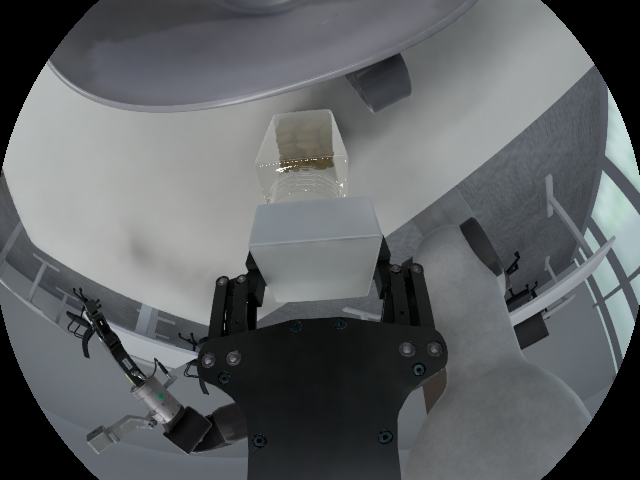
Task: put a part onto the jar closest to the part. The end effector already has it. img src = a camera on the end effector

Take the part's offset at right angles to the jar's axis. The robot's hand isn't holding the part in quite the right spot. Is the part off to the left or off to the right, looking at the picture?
It's off to the right.
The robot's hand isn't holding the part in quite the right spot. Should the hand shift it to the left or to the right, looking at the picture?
It should shift it to the left.
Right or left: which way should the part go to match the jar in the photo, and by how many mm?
Left, 6.4 mm
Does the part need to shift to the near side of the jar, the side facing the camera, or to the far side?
near
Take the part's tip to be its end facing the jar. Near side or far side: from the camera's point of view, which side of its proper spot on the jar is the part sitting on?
Far side
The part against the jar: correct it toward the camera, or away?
toward the camera
